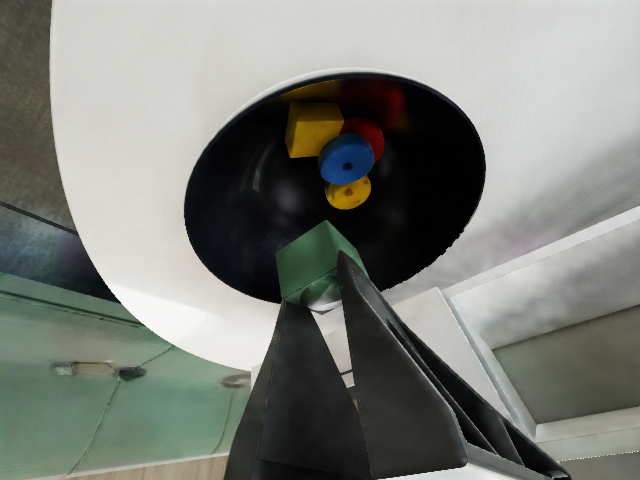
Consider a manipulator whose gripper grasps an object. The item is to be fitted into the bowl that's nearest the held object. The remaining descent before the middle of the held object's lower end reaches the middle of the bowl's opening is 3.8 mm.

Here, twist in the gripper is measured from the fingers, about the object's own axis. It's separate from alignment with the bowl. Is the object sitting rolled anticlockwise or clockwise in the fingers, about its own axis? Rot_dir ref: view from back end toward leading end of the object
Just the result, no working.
Clockwise
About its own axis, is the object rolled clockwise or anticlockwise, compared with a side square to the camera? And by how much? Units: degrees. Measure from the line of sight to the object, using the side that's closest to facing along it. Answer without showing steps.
Anticlockwise, 24.0 degrees
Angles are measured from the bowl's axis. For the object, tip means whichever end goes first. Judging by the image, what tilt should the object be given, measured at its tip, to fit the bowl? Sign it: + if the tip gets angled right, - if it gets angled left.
5.0°
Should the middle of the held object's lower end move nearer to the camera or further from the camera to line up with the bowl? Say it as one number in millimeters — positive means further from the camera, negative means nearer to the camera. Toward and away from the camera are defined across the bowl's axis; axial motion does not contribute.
-1.3
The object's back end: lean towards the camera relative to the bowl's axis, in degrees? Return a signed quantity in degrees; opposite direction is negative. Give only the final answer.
-1.9
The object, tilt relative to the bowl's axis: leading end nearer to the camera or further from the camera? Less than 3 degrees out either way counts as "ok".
ok
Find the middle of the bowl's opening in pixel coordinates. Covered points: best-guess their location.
(340,239)
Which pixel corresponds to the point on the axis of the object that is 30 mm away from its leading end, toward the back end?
(330,293)
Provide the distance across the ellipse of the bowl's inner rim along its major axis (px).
300 px
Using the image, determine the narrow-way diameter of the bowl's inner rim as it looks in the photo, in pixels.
216 px
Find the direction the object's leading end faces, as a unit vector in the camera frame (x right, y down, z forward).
[-0.23, -0.73, 0.64]
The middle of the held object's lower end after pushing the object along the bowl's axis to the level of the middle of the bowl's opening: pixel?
(316,245)
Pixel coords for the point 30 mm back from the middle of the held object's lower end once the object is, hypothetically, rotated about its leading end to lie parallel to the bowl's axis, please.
(325,293)
